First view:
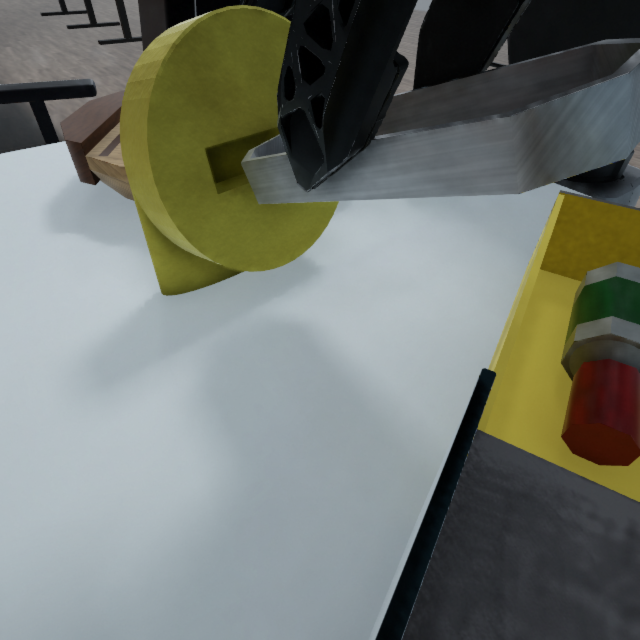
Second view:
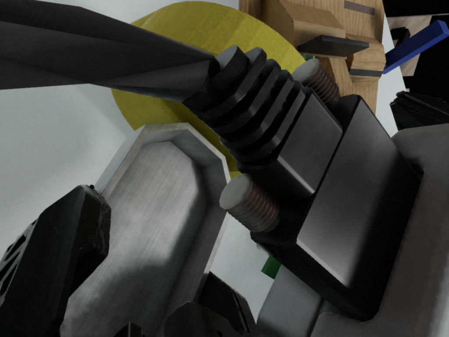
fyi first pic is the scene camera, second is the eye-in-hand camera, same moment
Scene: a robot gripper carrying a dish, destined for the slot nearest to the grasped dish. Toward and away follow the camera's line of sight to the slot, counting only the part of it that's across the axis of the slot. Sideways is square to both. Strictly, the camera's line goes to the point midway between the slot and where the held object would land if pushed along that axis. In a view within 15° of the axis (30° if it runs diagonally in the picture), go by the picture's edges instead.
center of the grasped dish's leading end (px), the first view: [278, 157]
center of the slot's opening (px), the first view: [267, 153]
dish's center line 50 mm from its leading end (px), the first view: [355, 145]
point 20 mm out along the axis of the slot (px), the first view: [294, 154]
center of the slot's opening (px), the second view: [203, 134]
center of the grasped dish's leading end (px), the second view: [196, 144]
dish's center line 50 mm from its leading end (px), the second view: [156, 225]
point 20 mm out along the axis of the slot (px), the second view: [185, 163]
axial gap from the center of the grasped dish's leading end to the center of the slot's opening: 6 mm
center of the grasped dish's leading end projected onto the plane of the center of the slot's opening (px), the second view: [201, 136]
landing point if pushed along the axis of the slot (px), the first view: [270, 157]
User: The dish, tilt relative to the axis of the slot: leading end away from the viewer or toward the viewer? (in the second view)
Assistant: away
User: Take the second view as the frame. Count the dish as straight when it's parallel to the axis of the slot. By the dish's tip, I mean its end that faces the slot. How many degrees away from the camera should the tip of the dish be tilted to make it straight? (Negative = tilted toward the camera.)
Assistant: -6°
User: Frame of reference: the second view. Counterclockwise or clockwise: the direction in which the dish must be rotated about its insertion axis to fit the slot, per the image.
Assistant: clockwise
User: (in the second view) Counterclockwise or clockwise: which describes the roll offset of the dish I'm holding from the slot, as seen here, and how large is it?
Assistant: Counterclockwise, 8°.
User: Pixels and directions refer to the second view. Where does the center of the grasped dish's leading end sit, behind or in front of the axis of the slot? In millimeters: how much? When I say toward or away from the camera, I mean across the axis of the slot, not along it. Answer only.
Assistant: behind, 3 mm
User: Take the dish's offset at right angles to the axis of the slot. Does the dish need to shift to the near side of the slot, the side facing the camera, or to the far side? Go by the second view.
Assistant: near
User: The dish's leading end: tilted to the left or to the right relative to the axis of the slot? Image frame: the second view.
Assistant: left
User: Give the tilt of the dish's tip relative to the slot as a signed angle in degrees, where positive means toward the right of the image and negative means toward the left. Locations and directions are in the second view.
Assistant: -4°
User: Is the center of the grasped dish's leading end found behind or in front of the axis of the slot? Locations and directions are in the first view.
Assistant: behind
